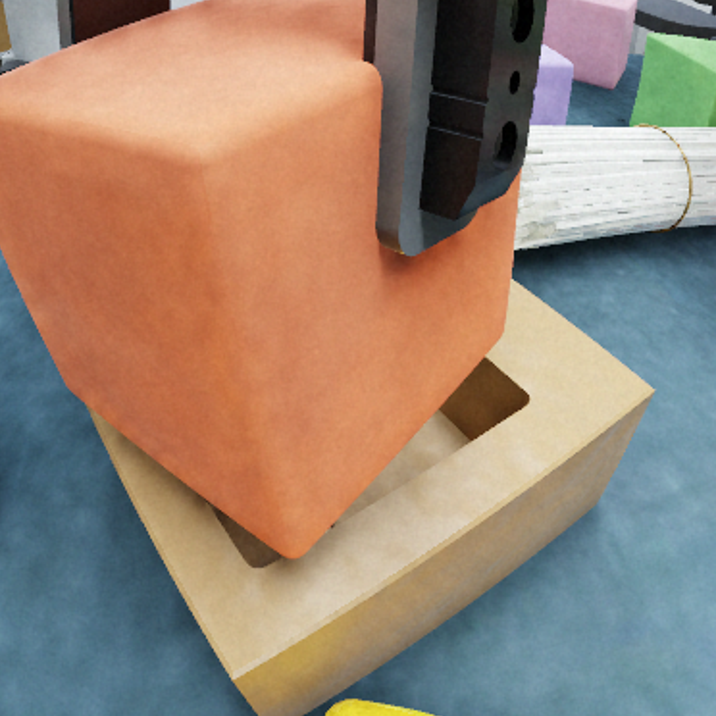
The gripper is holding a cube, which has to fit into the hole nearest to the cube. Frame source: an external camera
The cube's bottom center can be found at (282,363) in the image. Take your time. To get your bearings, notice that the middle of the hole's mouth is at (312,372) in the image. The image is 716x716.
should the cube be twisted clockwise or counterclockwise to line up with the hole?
clockwise
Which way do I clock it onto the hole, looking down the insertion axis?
Clockwise
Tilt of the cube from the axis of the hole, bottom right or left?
right
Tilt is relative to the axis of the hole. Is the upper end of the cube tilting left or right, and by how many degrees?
Left, 2 degrees
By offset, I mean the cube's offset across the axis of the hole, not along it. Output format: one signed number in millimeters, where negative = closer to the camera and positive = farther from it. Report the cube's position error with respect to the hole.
-6.9
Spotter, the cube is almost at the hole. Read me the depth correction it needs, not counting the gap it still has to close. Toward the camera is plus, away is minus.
-6.9 mm
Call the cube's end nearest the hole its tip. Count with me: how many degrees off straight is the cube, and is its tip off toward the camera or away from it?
3 degrees, toward the camera.
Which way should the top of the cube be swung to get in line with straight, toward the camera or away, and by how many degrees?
Toward the camera, 3°
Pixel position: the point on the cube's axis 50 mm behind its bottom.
(245,143)
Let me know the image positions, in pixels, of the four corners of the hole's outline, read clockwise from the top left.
(117,349), (352,246), (536,400), (252,574)
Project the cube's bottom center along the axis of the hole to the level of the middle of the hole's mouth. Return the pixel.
(287,397)
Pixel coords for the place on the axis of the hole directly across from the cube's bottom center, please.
(309,338)
